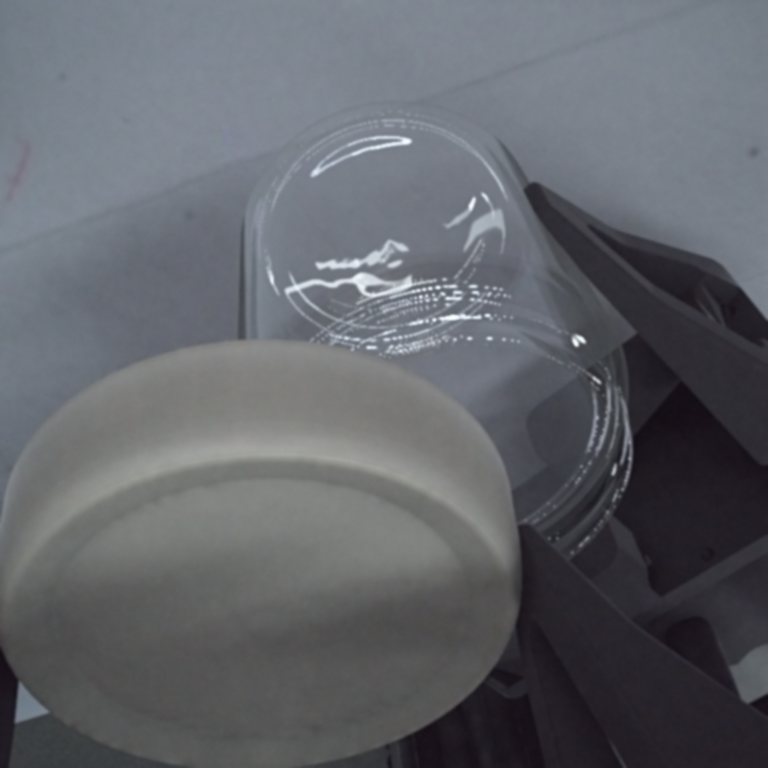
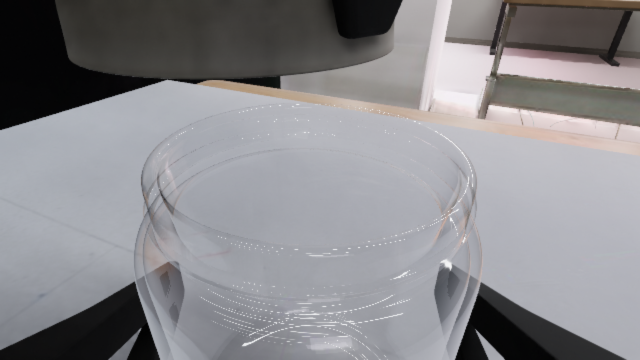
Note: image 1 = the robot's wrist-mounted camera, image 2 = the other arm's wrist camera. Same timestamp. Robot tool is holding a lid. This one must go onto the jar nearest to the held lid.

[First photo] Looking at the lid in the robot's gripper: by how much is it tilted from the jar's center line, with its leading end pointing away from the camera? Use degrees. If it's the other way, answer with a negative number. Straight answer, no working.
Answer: -1

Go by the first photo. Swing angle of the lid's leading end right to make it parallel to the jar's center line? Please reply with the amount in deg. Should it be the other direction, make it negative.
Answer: -1

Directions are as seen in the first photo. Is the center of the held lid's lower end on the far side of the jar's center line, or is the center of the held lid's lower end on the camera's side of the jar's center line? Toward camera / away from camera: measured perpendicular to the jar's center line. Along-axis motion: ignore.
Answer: camera's side

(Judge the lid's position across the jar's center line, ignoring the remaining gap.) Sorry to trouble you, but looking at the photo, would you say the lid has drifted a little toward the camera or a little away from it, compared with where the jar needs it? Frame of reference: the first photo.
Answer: toward
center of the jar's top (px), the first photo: [452, 490]
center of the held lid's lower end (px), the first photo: [266, 540]
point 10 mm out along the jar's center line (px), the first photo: [462, 527]
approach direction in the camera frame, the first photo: [-0.12, -0.61, 0.79]
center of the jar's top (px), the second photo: [311, 148]
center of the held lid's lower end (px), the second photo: [243, 42]
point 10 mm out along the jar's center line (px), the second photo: [312, 106]
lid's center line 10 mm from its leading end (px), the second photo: [239, 3]
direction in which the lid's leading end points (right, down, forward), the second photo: [0.00, 0.87, 0.50]
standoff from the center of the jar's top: 18.0 mm
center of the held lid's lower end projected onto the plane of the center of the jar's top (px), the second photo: [248, 104]
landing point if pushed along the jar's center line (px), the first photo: [264, 468]

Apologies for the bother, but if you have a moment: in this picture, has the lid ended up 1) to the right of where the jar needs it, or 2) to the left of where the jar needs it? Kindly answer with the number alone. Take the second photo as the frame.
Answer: 2

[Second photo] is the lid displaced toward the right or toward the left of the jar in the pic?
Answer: toward the left
